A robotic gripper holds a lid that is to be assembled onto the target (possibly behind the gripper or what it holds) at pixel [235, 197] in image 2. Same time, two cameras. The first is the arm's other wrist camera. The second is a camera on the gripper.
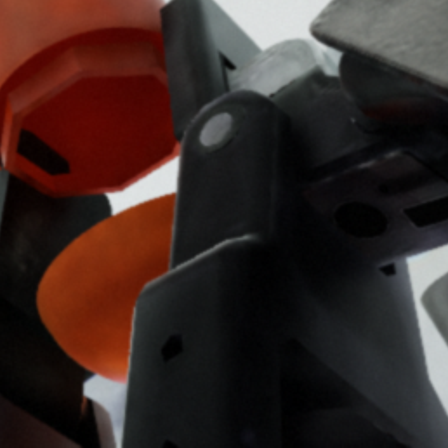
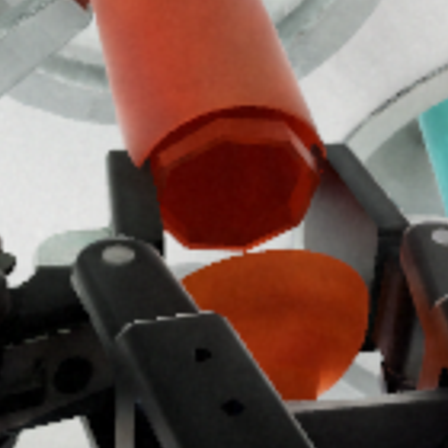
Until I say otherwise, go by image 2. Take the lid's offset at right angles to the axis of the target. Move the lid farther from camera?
No
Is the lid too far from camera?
Yes
